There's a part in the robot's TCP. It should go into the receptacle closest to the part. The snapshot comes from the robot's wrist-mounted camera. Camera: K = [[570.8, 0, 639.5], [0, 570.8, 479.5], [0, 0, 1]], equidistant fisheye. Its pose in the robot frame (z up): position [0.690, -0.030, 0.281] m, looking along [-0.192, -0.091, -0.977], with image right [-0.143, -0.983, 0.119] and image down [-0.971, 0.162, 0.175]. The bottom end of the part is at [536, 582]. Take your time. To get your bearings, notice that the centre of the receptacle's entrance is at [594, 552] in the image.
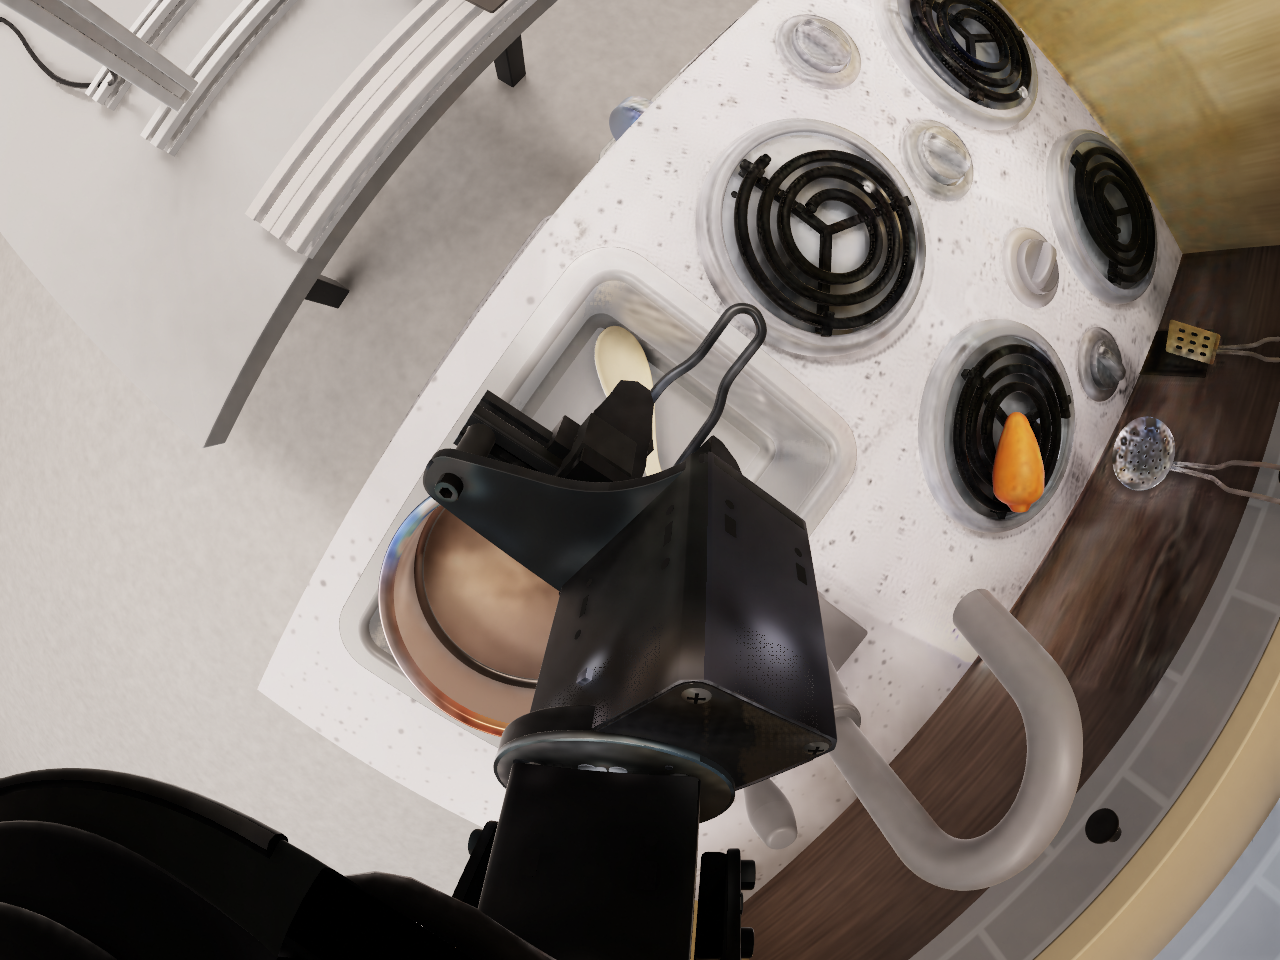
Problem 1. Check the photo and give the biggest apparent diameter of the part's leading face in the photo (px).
241
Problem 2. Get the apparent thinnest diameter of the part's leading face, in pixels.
217
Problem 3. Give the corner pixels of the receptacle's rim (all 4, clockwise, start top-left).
[607, 259], [848, 452], [589, 777], [352, 639]
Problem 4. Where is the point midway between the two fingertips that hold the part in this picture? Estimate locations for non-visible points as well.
[660, 430]
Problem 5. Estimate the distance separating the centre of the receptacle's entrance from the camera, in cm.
29.2 cm
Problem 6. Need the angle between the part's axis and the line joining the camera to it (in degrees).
26
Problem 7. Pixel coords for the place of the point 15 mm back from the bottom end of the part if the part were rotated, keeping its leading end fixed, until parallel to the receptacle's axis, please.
[534, 598]
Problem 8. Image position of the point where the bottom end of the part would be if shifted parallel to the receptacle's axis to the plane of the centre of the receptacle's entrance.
[546, 521]
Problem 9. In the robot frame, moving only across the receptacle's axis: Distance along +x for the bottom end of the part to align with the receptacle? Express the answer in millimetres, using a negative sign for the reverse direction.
-20
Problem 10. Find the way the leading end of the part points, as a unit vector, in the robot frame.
[0.08, -0.04, -1.00]
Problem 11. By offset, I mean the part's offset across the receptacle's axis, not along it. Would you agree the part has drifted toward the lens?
Yes
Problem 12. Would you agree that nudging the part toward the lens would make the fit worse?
Yes
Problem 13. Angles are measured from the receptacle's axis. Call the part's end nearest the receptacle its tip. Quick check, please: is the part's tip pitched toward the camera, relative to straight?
Yes
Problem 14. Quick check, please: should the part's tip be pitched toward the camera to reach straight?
No
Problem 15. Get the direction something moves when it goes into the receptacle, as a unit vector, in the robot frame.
[0.00, 0.00, -1.00]
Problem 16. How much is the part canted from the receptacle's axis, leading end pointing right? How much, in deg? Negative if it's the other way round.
1
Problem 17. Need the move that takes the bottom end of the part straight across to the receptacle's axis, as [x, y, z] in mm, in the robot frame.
[-19.8, -21.5, 0.0]
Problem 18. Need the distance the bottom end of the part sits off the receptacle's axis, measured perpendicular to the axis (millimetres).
29
